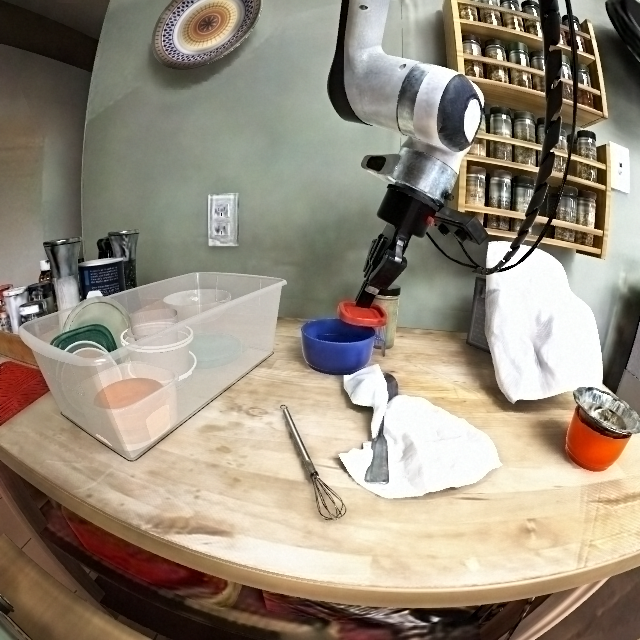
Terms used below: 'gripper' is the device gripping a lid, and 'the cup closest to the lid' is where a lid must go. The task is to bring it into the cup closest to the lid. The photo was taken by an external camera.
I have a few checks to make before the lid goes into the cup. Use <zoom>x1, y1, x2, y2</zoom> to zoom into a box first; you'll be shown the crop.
<zoom>240, 230, 430, 420</zoom>
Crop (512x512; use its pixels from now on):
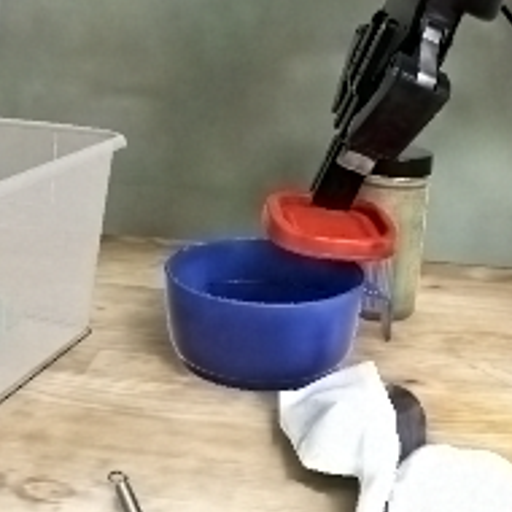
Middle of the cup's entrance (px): (265, 267)
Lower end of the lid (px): (325, 231)
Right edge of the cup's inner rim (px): (361, 273)
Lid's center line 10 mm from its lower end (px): (328, 213)
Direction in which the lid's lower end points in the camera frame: [-0.12, 0.91, 0.39]
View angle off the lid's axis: 69°
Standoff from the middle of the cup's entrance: 24.4 mm
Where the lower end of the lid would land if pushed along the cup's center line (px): (322, 275)
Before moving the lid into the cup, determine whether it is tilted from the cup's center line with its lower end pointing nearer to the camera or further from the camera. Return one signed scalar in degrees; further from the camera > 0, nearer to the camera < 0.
+5
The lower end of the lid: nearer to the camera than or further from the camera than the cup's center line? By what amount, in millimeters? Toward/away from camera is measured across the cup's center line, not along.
Unclear from this view: probably between 15.0 mm nearer and 4.0 mm further. A closer look or another angle would help.
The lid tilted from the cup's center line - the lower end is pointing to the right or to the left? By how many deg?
Left, 5°
